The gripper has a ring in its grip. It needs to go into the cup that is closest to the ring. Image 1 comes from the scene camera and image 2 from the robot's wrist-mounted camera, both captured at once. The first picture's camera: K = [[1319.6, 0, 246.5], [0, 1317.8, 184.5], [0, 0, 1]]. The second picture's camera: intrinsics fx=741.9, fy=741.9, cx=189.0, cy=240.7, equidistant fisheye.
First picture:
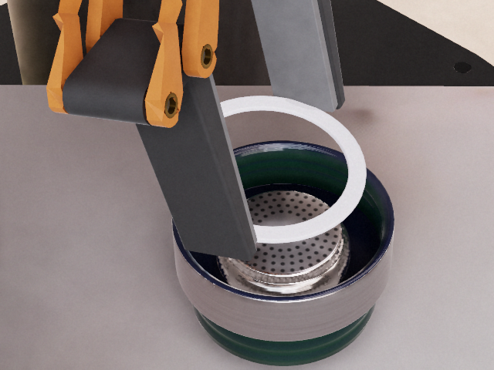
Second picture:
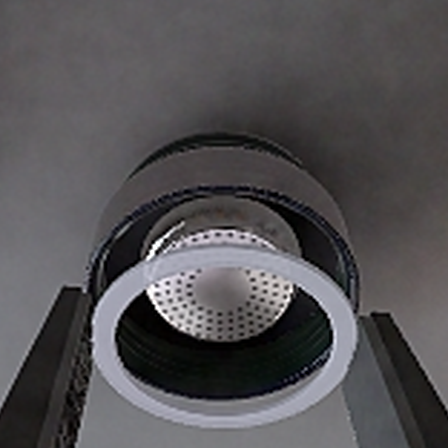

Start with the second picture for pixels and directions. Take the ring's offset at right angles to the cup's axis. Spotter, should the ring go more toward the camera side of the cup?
No
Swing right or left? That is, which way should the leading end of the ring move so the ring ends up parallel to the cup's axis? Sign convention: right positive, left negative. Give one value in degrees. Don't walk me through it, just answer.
-1
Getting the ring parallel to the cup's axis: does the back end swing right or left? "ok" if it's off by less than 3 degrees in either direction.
ok
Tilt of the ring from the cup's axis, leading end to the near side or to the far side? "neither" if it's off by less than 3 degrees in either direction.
near side
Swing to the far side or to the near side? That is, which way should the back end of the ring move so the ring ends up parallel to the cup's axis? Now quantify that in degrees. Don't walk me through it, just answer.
near side, 5 degrees
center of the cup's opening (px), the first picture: (282, 215)
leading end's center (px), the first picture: (267, 168)
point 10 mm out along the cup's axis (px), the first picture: (282, 192)
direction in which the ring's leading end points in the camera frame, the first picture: [-0.06, 0.67, 0.74]
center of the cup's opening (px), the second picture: (222, 306)
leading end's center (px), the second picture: (224, 343)
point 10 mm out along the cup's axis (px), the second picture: (223, 333)
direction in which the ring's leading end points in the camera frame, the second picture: [0.03, -0.64, 0.77]
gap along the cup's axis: 18.9 mm
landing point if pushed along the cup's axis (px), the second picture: (222, 291)
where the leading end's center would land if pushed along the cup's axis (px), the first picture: (268, 212)
